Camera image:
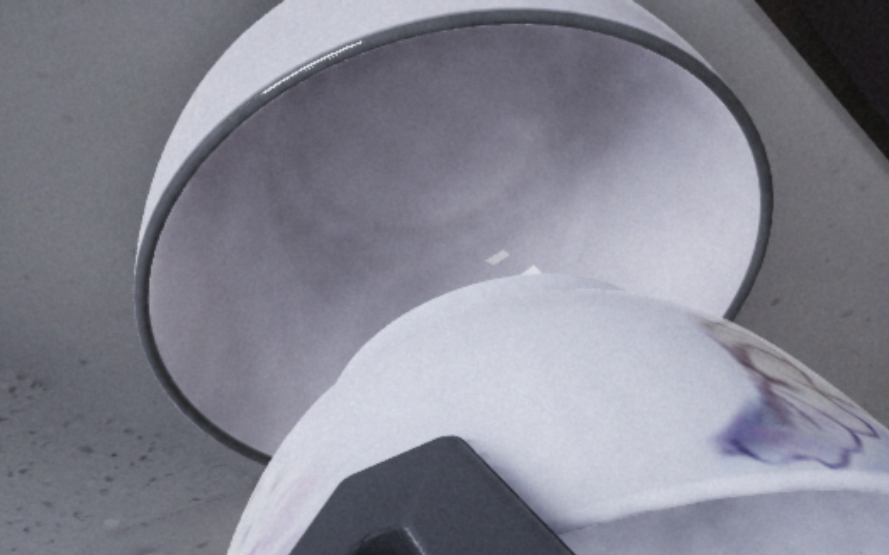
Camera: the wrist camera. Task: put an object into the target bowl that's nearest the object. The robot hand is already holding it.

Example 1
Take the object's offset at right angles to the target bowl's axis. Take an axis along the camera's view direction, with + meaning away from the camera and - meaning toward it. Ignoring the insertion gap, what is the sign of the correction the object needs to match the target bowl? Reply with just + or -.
-
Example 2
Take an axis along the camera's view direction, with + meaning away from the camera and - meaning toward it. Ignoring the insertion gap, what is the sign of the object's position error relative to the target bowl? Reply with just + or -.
+
